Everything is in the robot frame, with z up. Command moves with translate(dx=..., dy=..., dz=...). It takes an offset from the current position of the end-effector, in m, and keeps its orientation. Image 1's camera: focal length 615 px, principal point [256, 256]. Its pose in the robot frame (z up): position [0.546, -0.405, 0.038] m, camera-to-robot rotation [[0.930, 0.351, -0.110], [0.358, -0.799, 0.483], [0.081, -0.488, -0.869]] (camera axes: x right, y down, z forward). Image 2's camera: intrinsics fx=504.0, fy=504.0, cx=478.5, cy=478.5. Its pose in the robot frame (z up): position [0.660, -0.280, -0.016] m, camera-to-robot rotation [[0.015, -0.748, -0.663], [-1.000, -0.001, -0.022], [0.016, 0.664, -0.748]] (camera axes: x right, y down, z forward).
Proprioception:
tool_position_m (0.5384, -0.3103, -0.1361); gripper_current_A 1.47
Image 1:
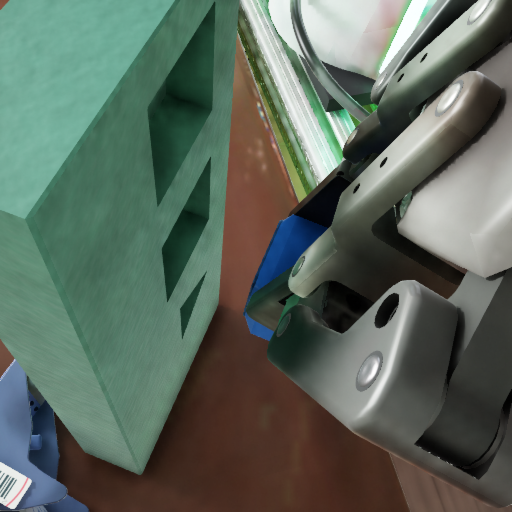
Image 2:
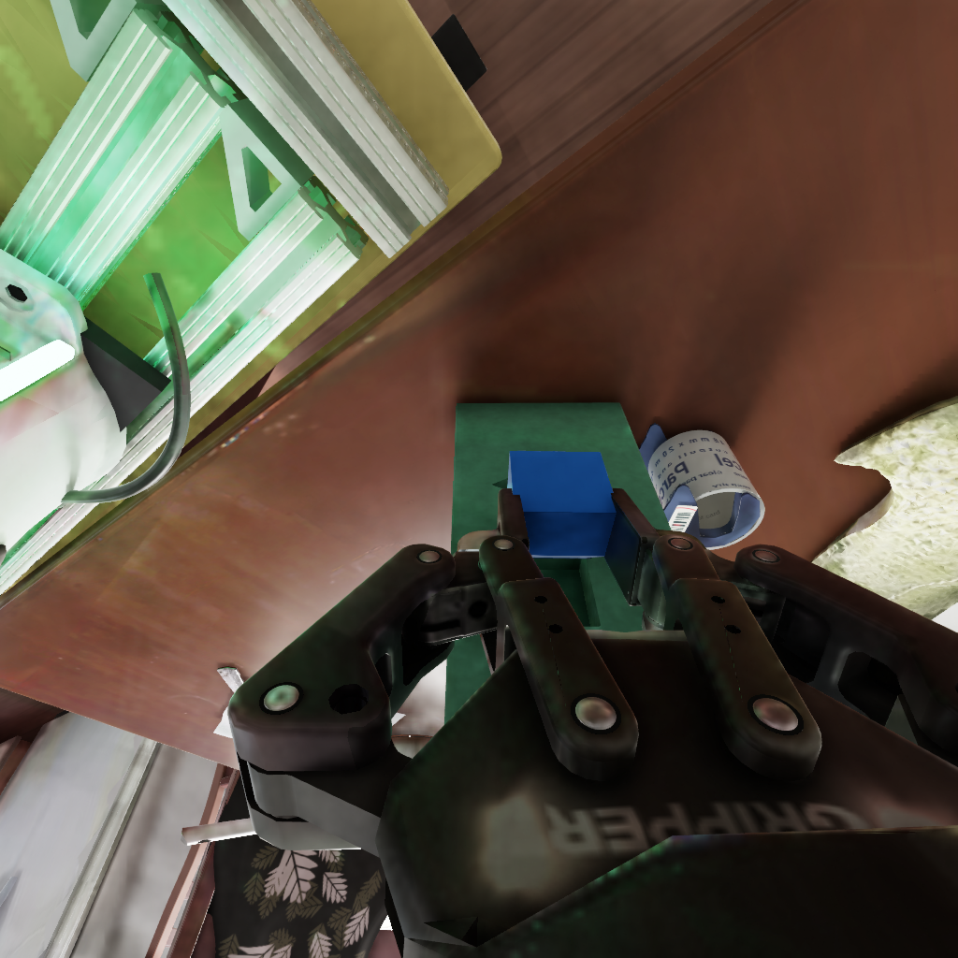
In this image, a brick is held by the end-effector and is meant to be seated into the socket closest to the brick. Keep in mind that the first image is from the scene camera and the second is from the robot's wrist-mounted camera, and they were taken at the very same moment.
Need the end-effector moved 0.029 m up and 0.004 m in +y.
translate(dx=0.0000, dy=0.0040, dz=0.0290)

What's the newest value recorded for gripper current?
1.47 A
